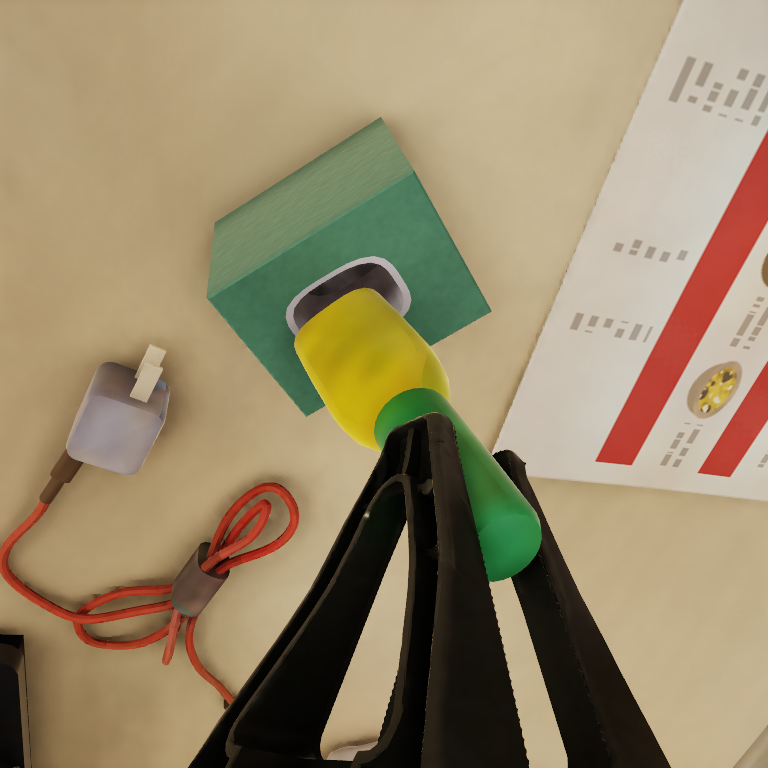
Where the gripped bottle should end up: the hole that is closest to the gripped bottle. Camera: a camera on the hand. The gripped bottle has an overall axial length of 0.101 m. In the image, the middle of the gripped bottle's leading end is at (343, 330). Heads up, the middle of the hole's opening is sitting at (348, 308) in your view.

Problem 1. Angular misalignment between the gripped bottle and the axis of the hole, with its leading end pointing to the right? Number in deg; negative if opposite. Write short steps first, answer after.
Leading end at (343, 330)
50 mm back along its center line: (405, 413)
If it were straight, that would be at (366, 437)
The difference has a component of 42.7 px to the right
At about 4.4 px/mm, that's 42.7 / 4.4 = 9.7 mm
Its tail end leans asin(9.7 / 50) = 11° that way, so its leading end points to the left
So: -11

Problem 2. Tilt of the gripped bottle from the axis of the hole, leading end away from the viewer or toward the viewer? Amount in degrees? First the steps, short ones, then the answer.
Leading end at (343, 330)
50 mm back along its center line: (405, 413)
If it were straight, that would be at (366, 437)
The difference has a component of 11.5 px toward the viewer
At about 3.47 px/mm, that's 11.5 / 3.47 = 3.3 mm
Its tail end leans asin(3.3 / 50) = 4° that way, so its leading end points away from the viewer
So: 4° away

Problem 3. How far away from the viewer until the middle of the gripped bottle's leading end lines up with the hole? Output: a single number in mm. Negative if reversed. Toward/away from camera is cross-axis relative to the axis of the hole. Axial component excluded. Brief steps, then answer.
Leading end at (343, 330), hole at (348, 308)
Gap along the axis ≈ 8.3 mm
Pushed straight in, it lands at (340, 316)
Its miss has a component of 5.9 px away from the viewer
Scale that way ≈ 3.01 px/mm
Offset = 5.9 / 3.01 = 2.0 mm
So: -2.0

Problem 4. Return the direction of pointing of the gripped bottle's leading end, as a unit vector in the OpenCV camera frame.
[-0.33, -0.44, 0.84]

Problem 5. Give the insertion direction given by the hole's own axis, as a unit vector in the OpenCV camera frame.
[-0.15, -0.55, 0.82]
